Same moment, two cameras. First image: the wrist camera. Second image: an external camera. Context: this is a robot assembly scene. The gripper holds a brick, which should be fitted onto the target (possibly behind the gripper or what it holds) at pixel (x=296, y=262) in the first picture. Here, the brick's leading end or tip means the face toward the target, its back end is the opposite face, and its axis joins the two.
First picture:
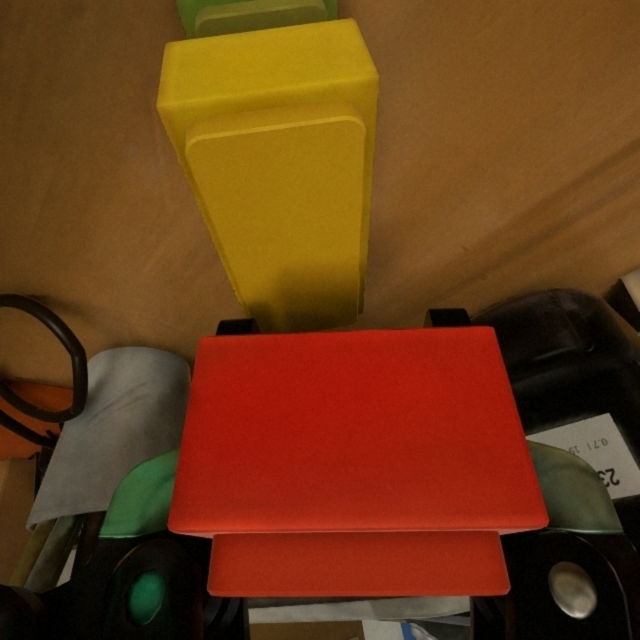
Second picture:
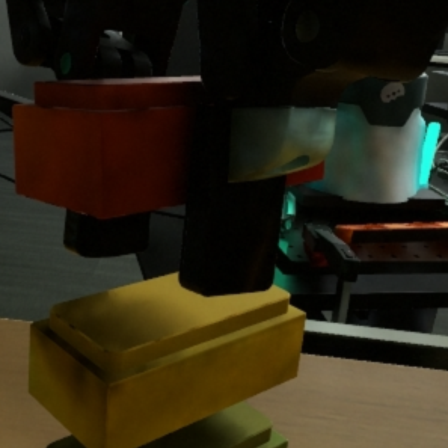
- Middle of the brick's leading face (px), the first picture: (345, 418)
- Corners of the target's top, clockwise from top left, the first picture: (175, 138), (369, 112), (358, 325), (258, 340)
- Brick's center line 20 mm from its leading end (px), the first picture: (350, 550)
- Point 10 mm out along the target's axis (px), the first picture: (301, 302)
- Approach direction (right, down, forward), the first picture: [-0.13, -0.84, 0.52]
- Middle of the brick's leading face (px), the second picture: (176, 186)
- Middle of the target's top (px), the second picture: (175, 299)
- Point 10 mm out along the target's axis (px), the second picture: (179, 262)
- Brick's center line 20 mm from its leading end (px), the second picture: (176, 96)
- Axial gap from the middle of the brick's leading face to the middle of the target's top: 31 mm
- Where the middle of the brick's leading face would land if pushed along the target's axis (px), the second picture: (166, 314)
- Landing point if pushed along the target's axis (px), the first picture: (321, 279)
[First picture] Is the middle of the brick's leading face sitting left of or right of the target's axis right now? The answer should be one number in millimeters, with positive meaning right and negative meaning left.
5
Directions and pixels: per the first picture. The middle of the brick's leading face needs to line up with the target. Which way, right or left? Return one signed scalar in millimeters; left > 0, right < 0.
5
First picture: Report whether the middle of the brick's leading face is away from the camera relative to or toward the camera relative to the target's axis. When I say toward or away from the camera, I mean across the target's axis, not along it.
Away
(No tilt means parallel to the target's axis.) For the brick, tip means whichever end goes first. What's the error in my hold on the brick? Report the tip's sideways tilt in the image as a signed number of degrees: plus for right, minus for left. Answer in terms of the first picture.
7°
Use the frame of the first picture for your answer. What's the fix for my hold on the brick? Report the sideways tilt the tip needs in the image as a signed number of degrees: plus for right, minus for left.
-7°
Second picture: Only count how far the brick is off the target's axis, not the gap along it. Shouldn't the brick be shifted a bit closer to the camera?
No
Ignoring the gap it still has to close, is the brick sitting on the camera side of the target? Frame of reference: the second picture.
Yes
